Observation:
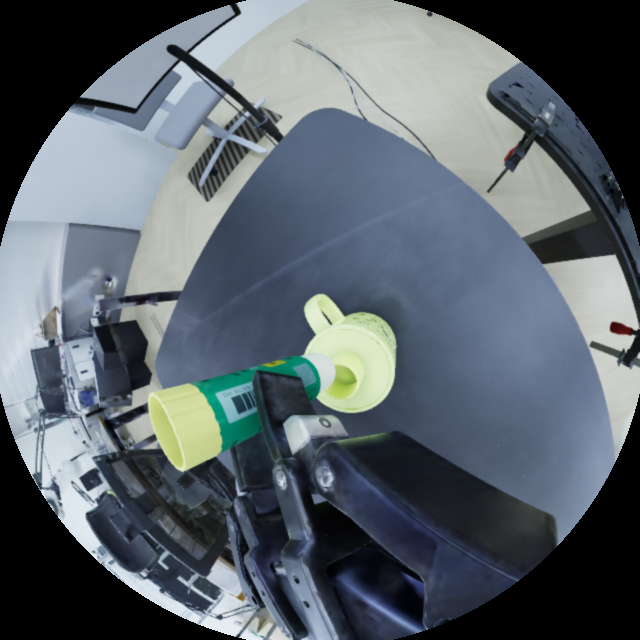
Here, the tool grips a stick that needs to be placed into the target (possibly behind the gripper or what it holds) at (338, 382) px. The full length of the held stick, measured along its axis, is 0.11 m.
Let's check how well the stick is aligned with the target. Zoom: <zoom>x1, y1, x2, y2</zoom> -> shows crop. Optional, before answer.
<zoom>200, 250, 380, 430</zoom>
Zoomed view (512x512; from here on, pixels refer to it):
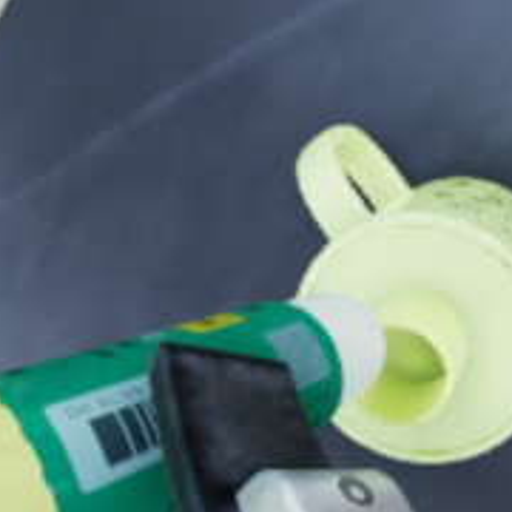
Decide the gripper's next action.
Tilt the stick's tail end 11° to the right and 4° toward the bottom of the picture, pivoting on its leading end. Shift the stick 10.5 mm to the right and 12.9 mm toward the bottom of the picture. Then guide it straight in.
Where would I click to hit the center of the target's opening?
(395, 375)
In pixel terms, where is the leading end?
(341, 342)
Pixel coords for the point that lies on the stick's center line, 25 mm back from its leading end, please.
(282, 369)
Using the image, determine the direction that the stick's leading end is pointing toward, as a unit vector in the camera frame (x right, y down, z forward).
[0.50, -0.04, 0.87]
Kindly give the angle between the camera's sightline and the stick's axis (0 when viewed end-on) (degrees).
33
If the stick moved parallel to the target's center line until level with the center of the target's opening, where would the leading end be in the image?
(357, 325)
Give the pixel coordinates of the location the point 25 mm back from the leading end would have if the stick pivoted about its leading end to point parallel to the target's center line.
(302, 381)
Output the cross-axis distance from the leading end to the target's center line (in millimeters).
16.6
